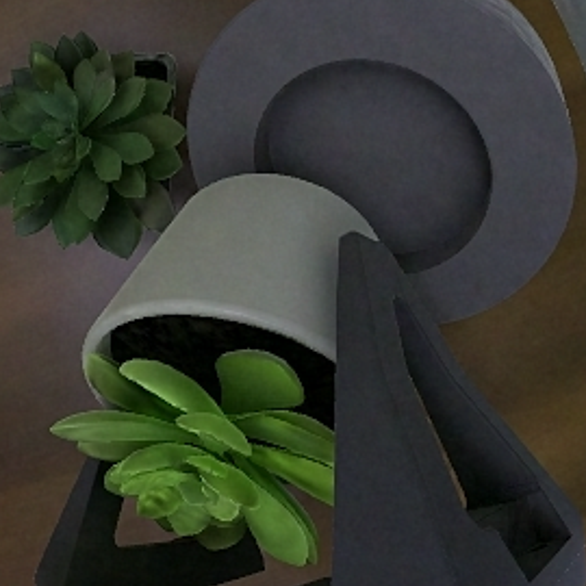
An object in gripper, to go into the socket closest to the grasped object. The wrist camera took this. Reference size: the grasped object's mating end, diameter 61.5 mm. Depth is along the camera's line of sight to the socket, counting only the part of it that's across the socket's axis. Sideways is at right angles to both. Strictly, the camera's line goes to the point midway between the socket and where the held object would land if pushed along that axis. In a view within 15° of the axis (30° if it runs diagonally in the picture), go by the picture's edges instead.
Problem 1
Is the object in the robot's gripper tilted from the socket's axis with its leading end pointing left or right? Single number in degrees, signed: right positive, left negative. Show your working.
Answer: Leading end at (277, 260)
50 mm back along its center line: (232, 412)
If it were straight, that would be at (193, 397)
The difference has a component of 40.8 px right
At about 4.62 px/mm, that's 40.8 / 4.62 = 8.8 mm
Its back end leans asin(8.8 / 50) = 10° that way, so its leading end points left
=> -10
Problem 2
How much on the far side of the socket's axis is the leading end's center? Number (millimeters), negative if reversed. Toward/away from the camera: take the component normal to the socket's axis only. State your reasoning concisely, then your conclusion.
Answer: Leading end at (277, 260), socket at (367, 178)
Gap along the axis ≈ 7.8 mm
Pushed straight in, it lands at (287, 243)
Its miss has a component of 95.9 px away from the camera
Scale that way ≈ 2.94 px/mm
Offset = 95.9 / 2.94 = 32.6 mm
=> 32.6
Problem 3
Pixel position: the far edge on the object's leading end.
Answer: (246, 319)
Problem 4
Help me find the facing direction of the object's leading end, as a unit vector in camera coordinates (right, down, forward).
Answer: [0.19, -0.61, 0.77]
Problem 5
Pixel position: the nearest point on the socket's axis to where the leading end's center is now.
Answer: (360, 194)
